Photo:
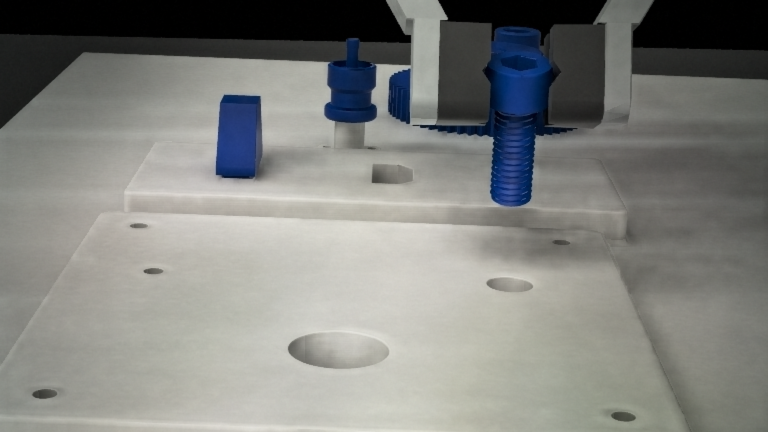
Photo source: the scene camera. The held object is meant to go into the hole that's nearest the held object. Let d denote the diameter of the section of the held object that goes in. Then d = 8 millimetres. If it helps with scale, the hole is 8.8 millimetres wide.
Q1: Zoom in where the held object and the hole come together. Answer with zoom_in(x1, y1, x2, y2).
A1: zoom_in(350, 60, 670, 380)
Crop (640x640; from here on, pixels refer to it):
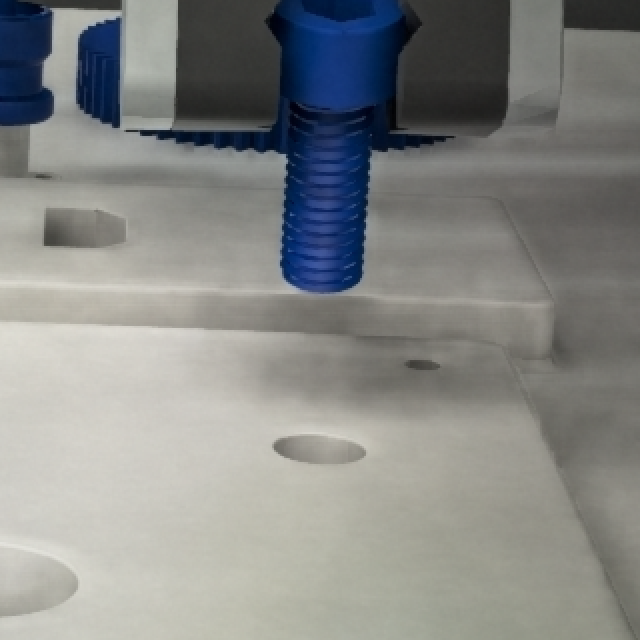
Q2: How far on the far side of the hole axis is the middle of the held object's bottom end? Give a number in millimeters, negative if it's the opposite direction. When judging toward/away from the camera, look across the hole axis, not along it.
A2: 4.7
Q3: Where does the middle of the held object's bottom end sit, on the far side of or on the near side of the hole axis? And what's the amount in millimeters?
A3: 4.7 mm to the far side
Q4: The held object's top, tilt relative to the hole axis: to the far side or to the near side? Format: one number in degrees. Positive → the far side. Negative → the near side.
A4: -11
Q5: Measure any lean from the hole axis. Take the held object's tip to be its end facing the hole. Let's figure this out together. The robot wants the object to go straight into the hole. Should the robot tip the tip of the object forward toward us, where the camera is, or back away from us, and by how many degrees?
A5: Forward toward us, 11 degrees.
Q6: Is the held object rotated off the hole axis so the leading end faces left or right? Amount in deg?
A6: 0°
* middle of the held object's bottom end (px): (321, 274)
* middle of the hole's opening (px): (319, 448)
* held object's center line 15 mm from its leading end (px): (330, 134)
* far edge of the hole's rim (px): (320, 433)
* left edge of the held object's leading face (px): (279, 271)
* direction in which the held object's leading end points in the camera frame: [-0.02, 0.88, 0.47]
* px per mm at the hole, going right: 10.3
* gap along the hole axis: 16.3 mm
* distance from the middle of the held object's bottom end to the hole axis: 4.9 mm
